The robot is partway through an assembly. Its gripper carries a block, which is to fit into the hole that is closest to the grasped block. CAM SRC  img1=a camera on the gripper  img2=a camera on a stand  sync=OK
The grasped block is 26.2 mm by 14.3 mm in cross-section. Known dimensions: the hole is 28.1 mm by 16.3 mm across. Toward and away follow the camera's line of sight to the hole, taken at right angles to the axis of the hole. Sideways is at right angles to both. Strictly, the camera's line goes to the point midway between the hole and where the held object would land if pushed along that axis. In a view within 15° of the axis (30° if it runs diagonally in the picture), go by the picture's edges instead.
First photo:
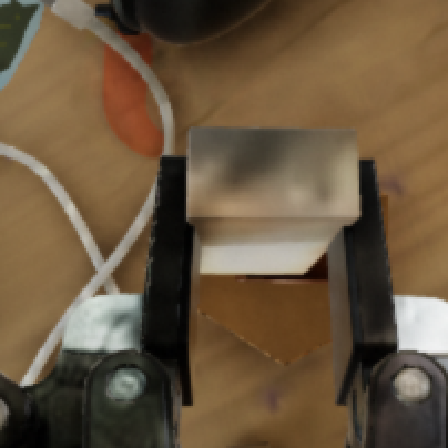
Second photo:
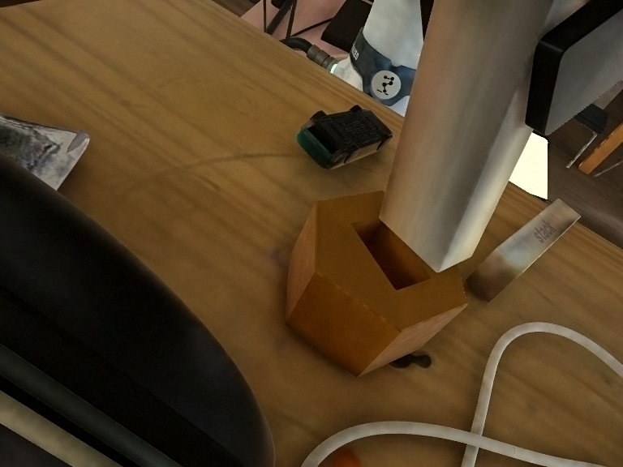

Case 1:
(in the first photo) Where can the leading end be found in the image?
x=251, y=245
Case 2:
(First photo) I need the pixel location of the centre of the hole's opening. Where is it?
x=287, y=252
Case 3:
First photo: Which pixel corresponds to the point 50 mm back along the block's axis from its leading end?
x=264, y=205
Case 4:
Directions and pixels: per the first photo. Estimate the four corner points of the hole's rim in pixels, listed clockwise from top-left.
x=236, y=221, x=341, y=222, x=339, y=284, x=234, y=281
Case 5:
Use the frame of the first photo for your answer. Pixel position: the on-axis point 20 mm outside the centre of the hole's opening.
x=278, y=253
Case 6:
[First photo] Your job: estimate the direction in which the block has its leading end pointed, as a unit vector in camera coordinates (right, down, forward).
[0.02, 0.34, 0.94]
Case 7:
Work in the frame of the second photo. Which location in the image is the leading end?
x=423, y=237
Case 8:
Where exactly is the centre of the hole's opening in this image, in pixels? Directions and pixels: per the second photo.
x=390, y=250
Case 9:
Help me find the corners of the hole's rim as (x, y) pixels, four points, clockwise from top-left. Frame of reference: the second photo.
x=350, y=223, x=385, y=216, x=431, y=278, x=395, y=290
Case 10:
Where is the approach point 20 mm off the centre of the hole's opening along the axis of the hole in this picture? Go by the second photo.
x=419, y=210
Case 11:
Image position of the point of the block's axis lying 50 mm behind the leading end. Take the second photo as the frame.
x=482, y=72
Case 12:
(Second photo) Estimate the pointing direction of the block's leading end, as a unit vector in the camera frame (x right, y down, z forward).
[-0.09, 0.73, 0.67]
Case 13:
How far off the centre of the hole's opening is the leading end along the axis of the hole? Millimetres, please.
16 mm
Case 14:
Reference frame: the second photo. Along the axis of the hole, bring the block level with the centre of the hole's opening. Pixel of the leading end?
x=398, y=268
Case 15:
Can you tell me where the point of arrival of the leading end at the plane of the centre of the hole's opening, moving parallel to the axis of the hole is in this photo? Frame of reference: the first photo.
x=261, y=245
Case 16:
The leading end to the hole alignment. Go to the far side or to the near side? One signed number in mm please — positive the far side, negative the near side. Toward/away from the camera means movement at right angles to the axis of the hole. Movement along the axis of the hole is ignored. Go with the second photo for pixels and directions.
5
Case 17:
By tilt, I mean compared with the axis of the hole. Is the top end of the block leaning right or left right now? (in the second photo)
Left
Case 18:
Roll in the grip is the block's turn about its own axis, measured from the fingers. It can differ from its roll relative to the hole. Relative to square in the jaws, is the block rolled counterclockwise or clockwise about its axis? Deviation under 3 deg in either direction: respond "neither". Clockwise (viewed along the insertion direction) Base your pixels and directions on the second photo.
neither
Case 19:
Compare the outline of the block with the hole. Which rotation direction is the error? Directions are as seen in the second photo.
Counterclockwise
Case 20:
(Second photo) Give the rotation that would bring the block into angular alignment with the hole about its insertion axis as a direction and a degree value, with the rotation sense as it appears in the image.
clockwise 2 deg
